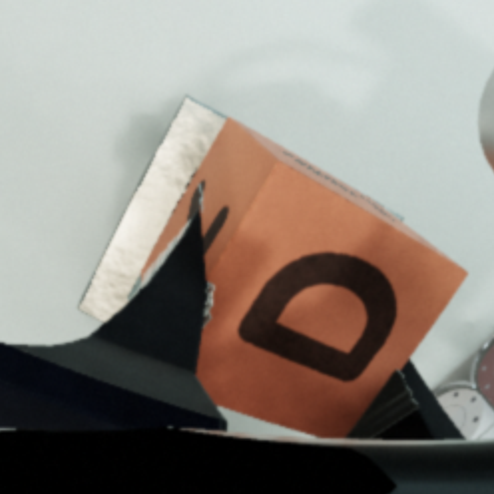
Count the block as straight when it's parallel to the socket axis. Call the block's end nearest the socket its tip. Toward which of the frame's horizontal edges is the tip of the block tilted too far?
Toward the top edge
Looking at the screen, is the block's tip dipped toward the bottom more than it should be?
No
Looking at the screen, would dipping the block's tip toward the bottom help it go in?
Yes
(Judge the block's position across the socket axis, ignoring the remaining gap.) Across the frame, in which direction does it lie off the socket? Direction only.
right
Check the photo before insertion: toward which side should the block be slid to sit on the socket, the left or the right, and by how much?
The left, 8.1 mm
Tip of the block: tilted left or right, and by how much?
Left by 9°
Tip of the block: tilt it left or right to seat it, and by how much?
Right by 9°
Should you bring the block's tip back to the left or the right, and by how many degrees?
The right, 9°
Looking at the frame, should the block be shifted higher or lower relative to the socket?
Lower
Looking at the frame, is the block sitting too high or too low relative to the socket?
Too high
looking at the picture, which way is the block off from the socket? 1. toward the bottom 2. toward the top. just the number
2
